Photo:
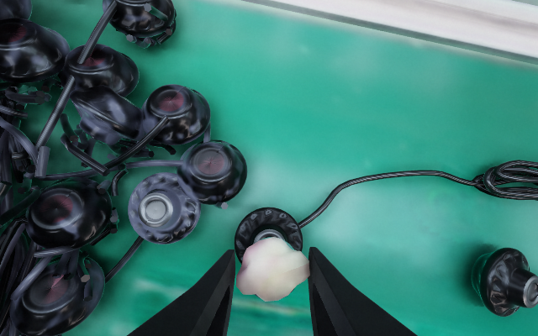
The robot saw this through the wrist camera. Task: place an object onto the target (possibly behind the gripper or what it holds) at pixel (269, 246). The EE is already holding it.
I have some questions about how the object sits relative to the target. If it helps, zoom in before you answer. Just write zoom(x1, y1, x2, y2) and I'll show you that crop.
zoom(200, 210, 310, 320)
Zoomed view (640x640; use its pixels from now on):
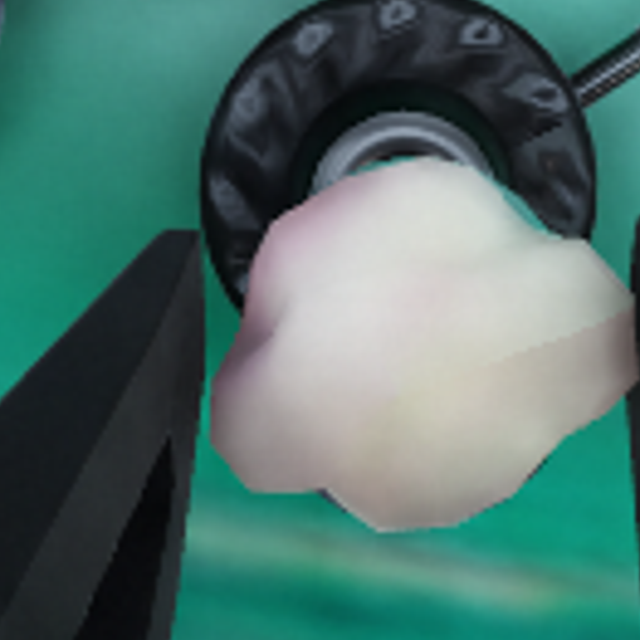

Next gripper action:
Swing the object's rear end 4 degrees right and 4 degrees toward the top of the picture, pivoting on its leading end. Move the object 4.0 mm toward the top of the picture. Then push it straight on.
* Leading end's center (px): [415, 316]
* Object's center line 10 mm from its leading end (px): [413, 365]
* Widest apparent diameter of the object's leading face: 321 px
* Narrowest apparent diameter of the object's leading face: 313 px
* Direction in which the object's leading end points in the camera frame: [0.03, 0.04, 1.00]

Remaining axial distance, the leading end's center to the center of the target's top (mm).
Hard to tell when looking along the axis: about 18 to 33 mm. A look from the side would help.
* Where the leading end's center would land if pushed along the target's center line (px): [404, 255]
